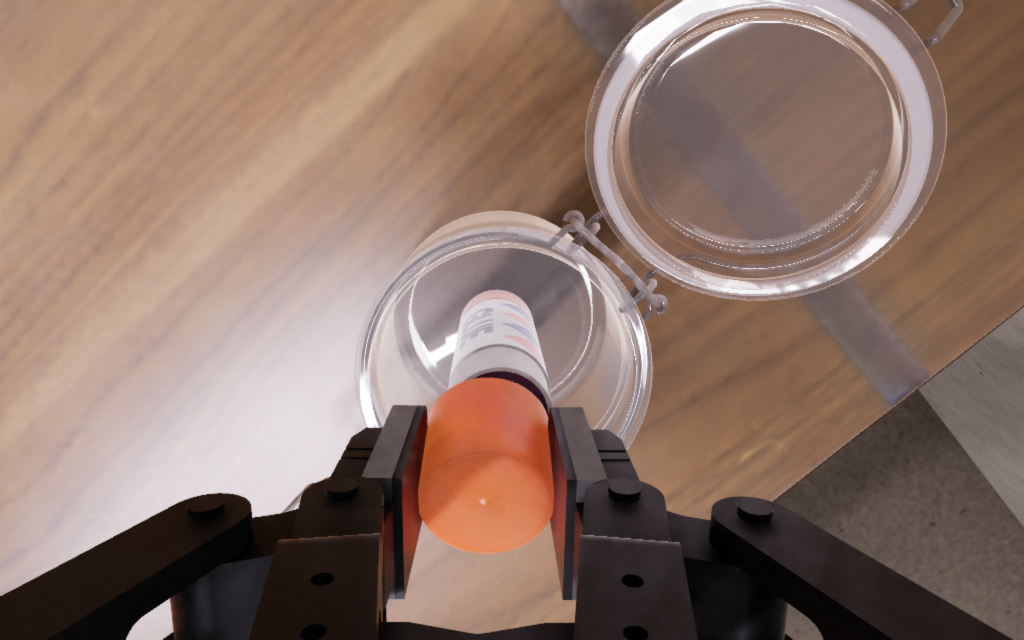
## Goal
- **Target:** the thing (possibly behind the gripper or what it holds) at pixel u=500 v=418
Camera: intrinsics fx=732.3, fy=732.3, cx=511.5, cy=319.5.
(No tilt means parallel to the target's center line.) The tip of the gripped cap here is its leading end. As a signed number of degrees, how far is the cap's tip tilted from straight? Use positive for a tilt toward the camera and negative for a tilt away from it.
+15°
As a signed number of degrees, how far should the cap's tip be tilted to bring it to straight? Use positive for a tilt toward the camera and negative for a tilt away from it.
-15°
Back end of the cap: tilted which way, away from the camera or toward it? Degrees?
Away from the camera, 15°
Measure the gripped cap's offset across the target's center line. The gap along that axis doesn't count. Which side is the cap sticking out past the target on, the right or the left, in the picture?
left
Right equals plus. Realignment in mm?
2.7 mm
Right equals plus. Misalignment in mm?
-2.7 mm
